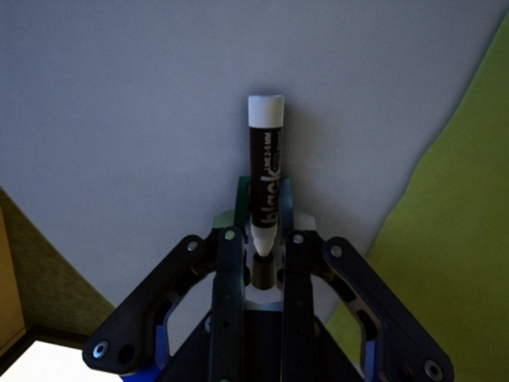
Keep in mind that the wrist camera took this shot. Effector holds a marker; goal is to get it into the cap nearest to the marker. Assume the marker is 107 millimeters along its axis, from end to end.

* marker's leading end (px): (263, 252)
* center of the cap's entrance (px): (263, 257)
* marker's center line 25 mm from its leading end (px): (263, 224)
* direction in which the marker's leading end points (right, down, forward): [0.01, 0.90, 0.43]
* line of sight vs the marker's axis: 48.4°
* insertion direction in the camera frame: [0.01, 0.93, 0.36]
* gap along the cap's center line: 0.3 cm
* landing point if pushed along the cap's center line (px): (263, 255)
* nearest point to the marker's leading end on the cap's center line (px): (263, 254)
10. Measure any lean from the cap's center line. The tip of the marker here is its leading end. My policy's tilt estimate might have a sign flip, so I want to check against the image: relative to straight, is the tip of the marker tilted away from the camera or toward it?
The tip is tilted away from the camera.
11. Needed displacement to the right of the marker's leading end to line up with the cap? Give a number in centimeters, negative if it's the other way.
0.0
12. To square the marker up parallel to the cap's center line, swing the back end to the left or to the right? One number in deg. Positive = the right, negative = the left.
-0.2
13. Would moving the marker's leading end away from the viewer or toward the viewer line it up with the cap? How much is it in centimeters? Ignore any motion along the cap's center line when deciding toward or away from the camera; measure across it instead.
toward, 0.2 cm
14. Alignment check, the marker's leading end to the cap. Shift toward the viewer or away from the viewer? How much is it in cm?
toward, 0.2 cm
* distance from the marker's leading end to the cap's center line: 0.2 cm
